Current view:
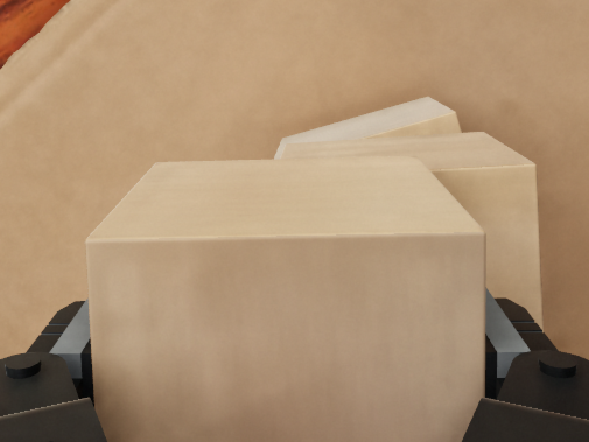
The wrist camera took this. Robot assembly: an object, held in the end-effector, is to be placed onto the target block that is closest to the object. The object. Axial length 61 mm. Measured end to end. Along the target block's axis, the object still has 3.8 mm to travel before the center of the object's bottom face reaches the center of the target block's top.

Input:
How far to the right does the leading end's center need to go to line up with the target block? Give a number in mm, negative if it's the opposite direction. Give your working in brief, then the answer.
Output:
Leading end at (288, 281), target block at (408, 295)
Gap along the axis ≈ 3.8 mm
Pushed straight on, it lands at (289, 276)
Its miss has a component of 117.8 px to the left
Scale that way ≈ 4.3 px/mm
Offset = 117.8 / 4.3 = 27.4 mm
Answer: 27.4

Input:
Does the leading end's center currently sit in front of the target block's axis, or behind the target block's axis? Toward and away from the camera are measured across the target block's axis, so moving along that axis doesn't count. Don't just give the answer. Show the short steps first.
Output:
Leading end at (288, 281), target block at (408, 295)
Gap along the axis ≈ 3.8 mm
Pushed straight on, it lands at (289, 276)
Its miss has a component of 24.8 px toward the viewer
Scale that way ≈ 4.16 px/mm
Offset = 24.8 / 4.16 = 6.0 mm
Answer: in front

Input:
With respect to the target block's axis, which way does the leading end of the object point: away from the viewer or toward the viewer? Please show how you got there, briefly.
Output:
If it were straight, the object would be seen about 19° from end-on
It's seen about 20° from end-on
Its rear end leans 20 - 19 = 1° away from the viewer, so its leading end points toward the viewer
Answer: toward

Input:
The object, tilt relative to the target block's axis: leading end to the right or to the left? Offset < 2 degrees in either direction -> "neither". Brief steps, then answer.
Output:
Leading end at (288, 281)
50 mm back along its center line: (288, 386)
If it were straight, that would be at (271, 378)
The difference has a component of 15.4 px to the right
At about 6.01 px/mm, that's 15.4 / 6.01 = 2.6 mm
Its rear end leans asin(2.6 / 50) = 3° that way, so its leading end points to the left
Answer: left

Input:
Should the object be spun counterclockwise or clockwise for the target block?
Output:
Counterclockwise

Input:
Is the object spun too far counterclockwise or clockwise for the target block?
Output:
Clockwise
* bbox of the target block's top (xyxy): [269, 162, 549, 420]
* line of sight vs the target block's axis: 20 degrees
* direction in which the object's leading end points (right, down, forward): [0.05, -0.12, 0.99]
